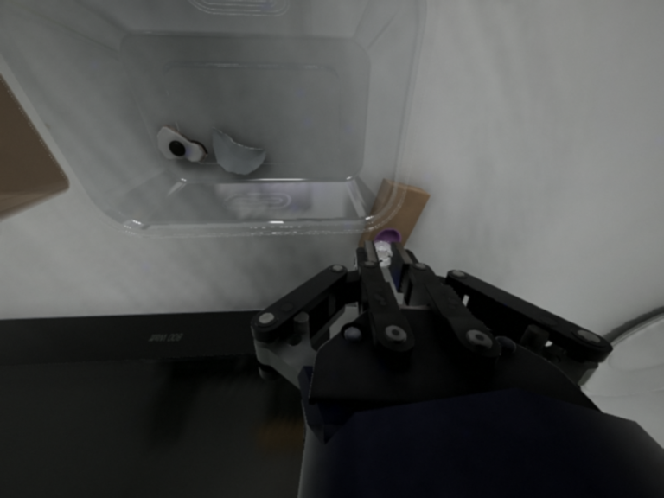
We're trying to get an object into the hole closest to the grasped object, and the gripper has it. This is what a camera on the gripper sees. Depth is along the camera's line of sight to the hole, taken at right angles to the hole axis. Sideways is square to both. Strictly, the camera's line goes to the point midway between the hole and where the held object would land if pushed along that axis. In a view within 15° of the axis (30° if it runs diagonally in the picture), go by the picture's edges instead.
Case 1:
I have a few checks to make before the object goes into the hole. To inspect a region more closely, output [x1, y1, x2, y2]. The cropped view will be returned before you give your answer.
[330, 200, 430, 300]
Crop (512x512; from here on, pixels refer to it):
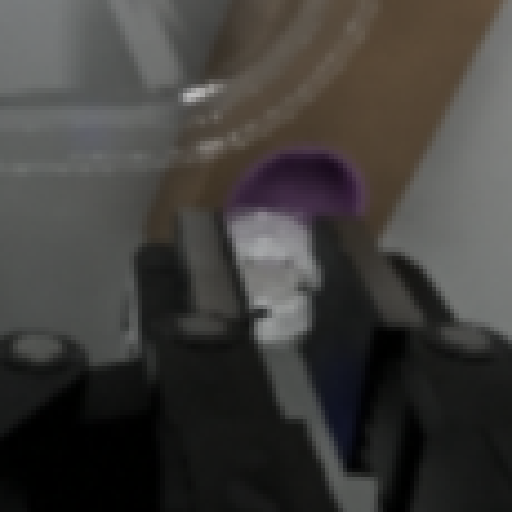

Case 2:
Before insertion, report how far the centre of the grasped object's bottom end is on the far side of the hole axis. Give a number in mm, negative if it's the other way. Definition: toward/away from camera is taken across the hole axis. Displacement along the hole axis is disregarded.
-6.3

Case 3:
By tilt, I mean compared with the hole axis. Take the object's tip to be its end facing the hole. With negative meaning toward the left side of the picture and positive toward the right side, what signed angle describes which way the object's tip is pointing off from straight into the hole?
+12°

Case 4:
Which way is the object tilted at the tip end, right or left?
Right

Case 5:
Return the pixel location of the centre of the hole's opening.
(294, 209)

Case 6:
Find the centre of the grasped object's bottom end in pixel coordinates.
(262, 254)

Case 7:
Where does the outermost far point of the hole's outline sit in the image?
(318, 254)

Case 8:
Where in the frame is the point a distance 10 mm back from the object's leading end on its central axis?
(265, 293)

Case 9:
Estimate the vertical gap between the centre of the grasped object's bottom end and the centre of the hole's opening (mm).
15.6 mm

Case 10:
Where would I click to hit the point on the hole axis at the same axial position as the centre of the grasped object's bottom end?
(324, 260)

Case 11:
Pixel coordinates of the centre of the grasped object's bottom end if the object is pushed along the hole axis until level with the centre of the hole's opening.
(237, 203)

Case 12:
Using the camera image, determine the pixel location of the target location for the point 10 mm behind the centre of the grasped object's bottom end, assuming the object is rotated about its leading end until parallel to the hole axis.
(281, 290)

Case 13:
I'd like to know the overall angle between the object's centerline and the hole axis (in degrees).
13 degrees
